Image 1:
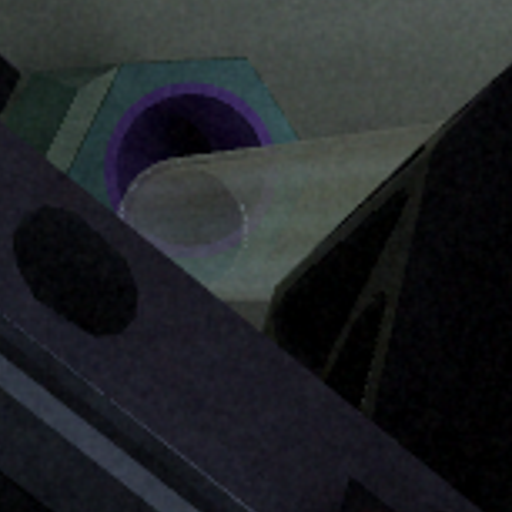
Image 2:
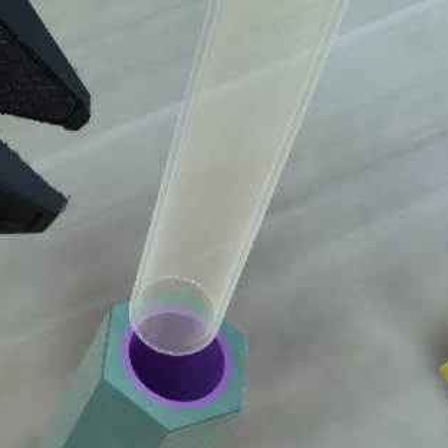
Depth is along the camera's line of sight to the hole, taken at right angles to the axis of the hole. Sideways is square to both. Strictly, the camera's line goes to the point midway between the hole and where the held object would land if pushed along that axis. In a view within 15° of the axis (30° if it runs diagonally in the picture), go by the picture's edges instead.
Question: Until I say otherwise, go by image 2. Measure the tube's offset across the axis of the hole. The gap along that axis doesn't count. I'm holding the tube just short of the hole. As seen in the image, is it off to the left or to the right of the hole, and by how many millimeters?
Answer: To the left, 4.0 mm

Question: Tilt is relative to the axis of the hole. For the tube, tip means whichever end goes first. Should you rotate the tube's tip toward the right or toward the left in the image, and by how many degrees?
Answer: Toward the left, 5.8°

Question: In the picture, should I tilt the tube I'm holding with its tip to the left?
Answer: Yes

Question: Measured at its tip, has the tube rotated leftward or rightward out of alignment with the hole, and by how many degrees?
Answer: Rightward, 5.8°

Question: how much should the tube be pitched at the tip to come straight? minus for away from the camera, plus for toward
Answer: +8.0°

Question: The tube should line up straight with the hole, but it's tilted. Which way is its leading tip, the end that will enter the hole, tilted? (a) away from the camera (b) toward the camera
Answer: a

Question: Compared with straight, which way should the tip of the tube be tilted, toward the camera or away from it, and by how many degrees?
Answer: Toward the camera, 8.0°

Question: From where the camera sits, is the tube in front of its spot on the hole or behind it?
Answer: behind

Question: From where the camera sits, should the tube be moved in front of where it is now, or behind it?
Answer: in front
